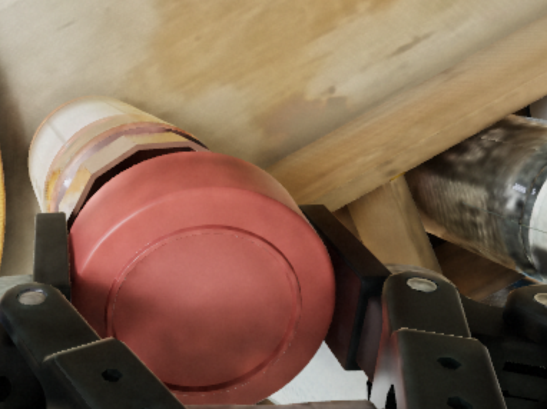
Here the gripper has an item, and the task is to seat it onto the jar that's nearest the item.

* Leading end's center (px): (184,267)
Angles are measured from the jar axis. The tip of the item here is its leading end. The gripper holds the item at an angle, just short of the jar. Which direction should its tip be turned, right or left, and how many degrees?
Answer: Left, 6 degrees
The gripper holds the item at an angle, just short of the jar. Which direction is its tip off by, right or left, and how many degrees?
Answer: Right, 6 degrees
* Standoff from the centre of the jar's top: 12.5 mm
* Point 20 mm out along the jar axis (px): (190,264)
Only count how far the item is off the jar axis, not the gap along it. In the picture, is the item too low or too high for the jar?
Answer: It's too low in the picture.
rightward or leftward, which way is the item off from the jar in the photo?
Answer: rightward
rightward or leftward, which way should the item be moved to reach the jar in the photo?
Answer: leftward
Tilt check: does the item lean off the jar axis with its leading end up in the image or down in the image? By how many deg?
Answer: 10° up
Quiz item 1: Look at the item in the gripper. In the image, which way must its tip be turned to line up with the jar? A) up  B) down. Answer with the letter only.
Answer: B
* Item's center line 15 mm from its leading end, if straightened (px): (206,290)
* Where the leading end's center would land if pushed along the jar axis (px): (169,251)
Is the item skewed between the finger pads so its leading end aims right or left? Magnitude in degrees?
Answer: 0°
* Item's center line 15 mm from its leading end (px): (198,301)
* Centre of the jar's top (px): (165,239)
